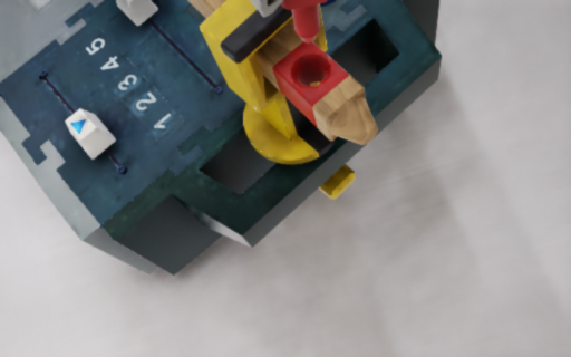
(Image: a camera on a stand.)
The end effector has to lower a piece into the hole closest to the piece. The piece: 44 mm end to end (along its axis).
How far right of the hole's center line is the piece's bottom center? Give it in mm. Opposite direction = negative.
2
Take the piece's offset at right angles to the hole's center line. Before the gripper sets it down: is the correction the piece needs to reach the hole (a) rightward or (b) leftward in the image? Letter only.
b
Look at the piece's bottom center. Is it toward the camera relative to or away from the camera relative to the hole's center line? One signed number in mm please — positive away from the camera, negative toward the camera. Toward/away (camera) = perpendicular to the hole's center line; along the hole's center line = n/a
-3
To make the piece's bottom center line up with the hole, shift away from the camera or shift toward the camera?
Away
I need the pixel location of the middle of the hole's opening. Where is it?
[310, 70]
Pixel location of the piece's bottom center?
[309, 39]
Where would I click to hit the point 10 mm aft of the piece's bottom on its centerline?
[305, 15]
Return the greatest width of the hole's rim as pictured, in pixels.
36 px
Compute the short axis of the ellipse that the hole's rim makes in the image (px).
31 px
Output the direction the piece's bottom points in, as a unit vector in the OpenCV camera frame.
[0.12, 0.41, 0.90]
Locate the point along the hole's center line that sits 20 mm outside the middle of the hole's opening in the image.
[301, 32]
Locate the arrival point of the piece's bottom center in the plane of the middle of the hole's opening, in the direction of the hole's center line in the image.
[317, 76]
